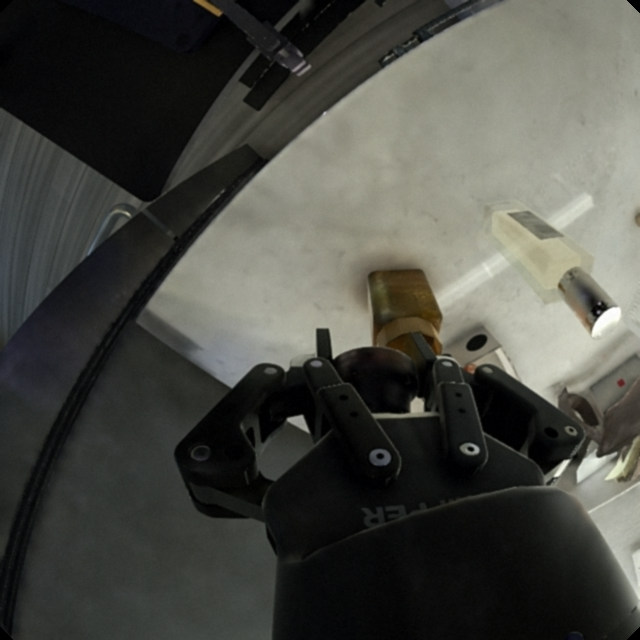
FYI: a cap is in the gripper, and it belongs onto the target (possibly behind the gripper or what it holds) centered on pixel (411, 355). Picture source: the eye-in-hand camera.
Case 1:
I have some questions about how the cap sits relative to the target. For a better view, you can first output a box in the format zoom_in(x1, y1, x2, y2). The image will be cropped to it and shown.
zoom_in(220, 220, 470, 470)
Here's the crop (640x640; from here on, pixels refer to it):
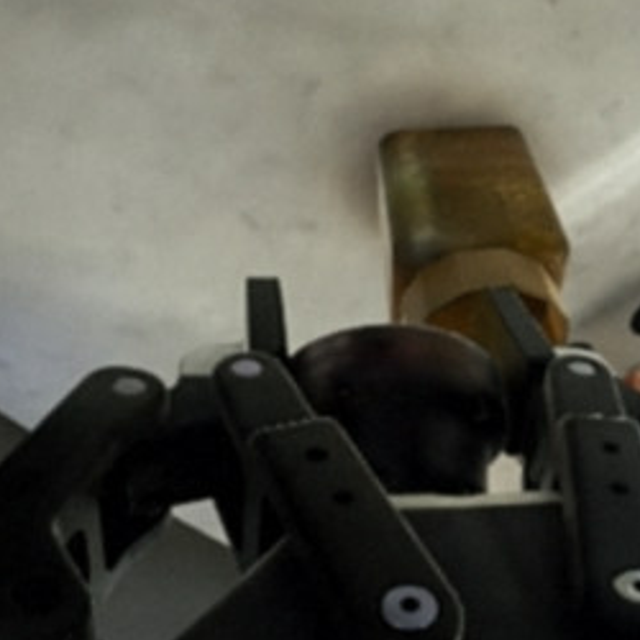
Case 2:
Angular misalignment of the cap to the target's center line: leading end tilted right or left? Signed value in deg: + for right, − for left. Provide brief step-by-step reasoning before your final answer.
Leading end at [386, 388]
20 mm back along its center line: [389, 474]
If it were straight, that would be at [395, 469]
The difference has a component of 7.0 px left
At about 5.4 px/mm, that's 7.0 / 5.4 = 1.3 mm
Its rear end leans asin(1.3 / 20) = 4° that way, so its leading end points right
So: 4
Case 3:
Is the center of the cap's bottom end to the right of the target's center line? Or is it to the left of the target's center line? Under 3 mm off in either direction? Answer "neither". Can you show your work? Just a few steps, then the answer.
Leading end at [386, 388], target at [489, 347]
Gap along the axis ≈ 19.5 mm
Pushed straight on, it lands at [377, 319]
Its miss has a component of 104.9 px left
Scale that way ≈ 4.44 px/mm
Offset = 104.9 / 4.44 = 23.6 mm
So: Left
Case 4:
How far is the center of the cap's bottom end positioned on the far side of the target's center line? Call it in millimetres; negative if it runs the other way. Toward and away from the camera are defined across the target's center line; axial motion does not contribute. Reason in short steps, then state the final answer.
Leading end at [386, 388], target at [489, 347]
Gap along the axis ≈ 19.5 mm
Pushed straight on, it lands at [377, 319]
Its miss has a component of 50.5 px to the near side
Scale that way ≈ 3.06 px/mm
Offset = 50.5 / 3.06 = 16.5 mm
So: -16.5
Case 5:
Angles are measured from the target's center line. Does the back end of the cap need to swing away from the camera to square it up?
No
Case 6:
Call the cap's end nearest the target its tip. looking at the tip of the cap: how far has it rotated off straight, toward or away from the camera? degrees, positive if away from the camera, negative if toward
-3°
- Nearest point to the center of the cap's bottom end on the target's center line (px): [506, 413]
